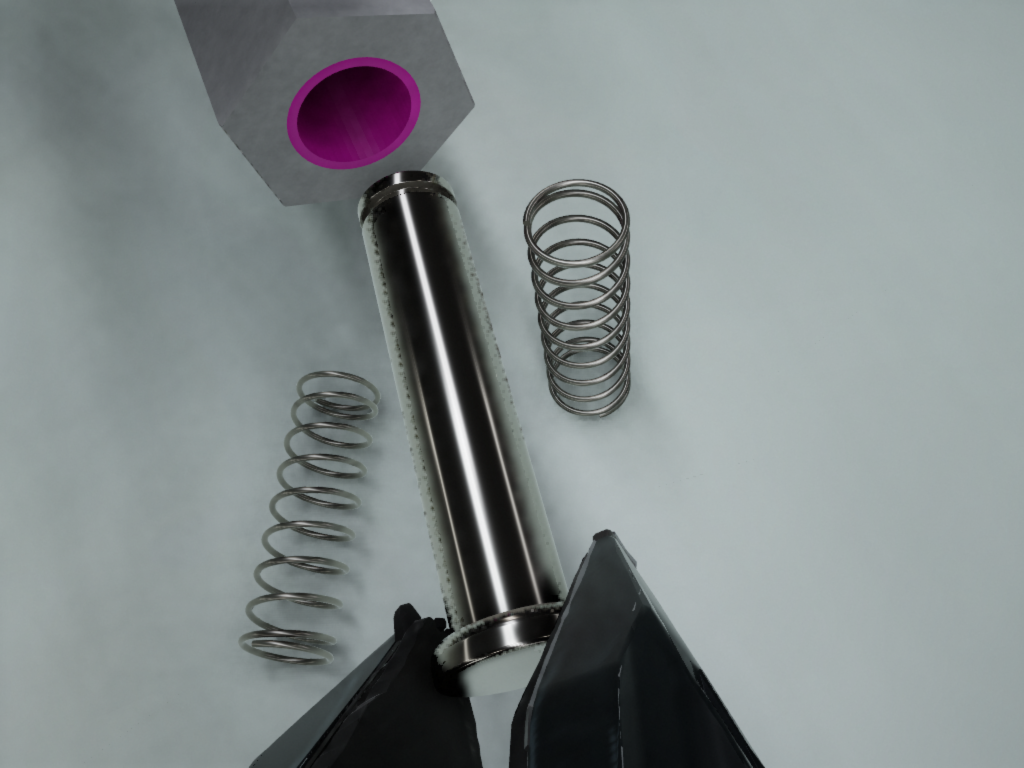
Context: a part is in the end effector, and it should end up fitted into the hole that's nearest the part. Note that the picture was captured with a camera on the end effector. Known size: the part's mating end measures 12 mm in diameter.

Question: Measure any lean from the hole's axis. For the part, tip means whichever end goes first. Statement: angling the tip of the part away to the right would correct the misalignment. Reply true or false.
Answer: false
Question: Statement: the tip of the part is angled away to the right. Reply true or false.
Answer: true
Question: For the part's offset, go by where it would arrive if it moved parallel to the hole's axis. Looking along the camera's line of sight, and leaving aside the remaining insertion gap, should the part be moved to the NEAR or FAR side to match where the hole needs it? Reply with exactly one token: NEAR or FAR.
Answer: FAR
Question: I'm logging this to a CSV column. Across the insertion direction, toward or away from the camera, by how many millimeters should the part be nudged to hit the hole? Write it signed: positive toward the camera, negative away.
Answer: -3.3
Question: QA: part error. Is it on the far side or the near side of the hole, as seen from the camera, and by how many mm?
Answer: Near side, 3.3 mm
